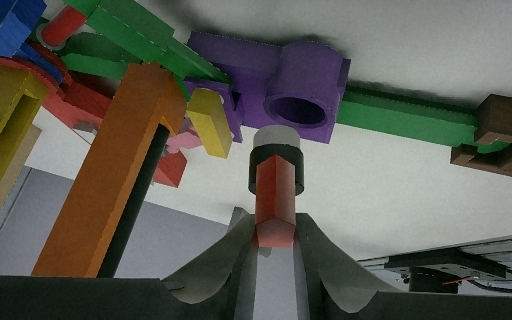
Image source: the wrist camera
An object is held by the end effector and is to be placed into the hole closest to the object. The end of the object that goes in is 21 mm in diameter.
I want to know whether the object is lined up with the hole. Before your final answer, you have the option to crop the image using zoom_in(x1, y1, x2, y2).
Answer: zoom_in(110, 60, 370, 320)
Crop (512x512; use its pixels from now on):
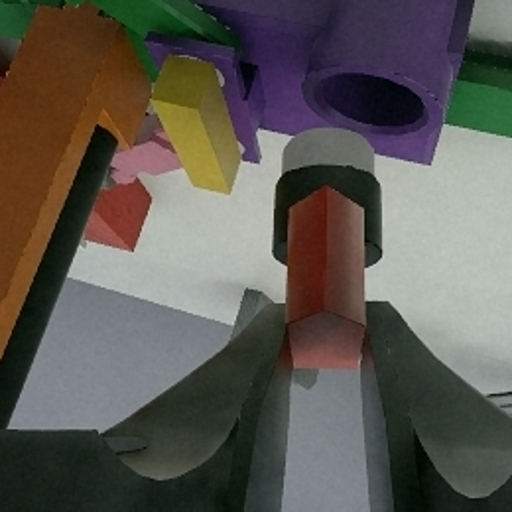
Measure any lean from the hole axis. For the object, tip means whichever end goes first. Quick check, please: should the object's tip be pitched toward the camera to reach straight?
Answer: Yes
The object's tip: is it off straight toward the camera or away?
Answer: Away, by 5.3°.
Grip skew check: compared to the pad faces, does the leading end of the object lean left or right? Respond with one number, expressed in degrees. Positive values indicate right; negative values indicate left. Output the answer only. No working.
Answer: -0.1
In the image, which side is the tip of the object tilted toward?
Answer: Left
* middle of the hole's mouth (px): [370, 106]
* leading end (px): [328, 147]
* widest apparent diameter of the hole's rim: 113 px
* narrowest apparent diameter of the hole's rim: 54 px
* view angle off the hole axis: 61.8 degrees
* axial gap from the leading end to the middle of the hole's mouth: 12.7 mm
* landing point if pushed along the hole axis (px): [341, 100]
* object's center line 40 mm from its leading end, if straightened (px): [281, 314]
